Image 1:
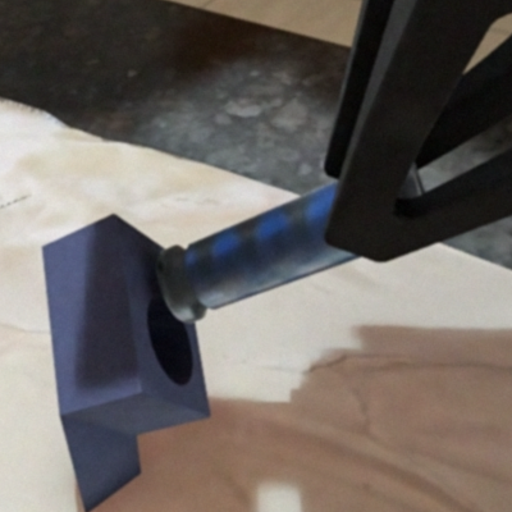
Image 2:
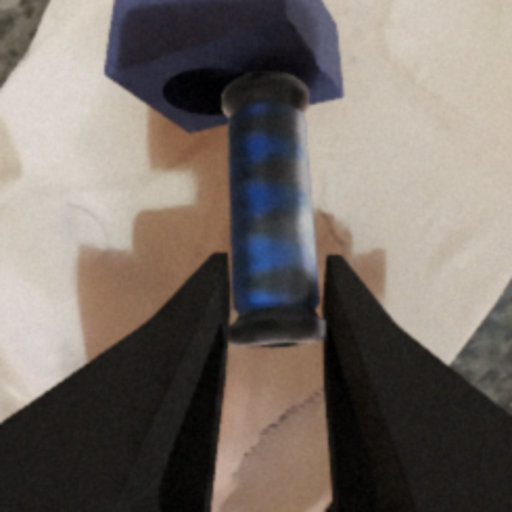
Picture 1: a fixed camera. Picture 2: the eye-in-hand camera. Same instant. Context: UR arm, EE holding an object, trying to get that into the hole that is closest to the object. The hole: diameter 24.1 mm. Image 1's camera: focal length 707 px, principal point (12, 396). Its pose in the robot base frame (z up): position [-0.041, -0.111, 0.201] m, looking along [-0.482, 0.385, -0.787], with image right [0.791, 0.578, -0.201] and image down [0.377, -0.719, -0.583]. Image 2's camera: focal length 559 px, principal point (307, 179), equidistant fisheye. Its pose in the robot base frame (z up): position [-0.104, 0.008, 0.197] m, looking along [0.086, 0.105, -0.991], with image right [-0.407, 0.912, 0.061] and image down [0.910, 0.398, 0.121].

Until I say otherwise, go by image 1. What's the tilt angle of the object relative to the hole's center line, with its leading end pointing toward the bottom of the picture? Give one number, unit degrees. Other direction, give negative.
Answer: +1

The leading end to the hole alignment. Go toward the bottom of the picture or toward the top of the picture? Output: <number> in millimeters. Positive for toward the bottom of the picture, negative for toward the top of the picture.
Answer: +12.5

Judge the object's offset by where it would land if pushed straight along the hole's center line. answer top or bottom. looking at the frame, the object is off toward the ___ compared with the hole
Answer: top

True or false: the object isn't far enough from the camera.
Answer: False

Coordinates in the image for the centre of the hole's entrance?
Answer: (170, 340)

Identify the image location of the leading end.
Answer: (174, 287)

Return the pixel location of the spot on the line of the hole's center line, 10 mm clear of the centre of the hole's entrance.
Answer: (207, 328)

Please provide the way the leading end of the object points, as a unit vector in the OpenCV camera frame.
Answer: [-0.76, 0.26, 0.59]

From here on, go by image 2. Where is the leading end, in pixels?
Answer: (265, 92)

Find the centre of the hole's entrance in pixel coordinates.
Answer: (211, 93)

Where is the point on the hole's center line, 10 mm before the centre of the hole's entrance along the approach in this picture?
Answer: (210, 129)

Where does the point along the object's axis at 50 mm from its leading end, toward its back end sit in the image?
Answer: (276, 305)

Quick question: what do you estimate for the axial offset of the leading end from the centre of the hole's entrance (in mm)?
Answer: 2.8 mm

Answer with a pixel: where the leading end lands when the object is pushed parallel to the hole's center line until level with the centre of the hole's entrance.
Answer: (265, 81)

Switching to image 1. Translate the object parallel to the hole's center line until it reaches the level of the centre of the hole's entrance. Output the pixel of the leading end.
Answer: (165, 290)
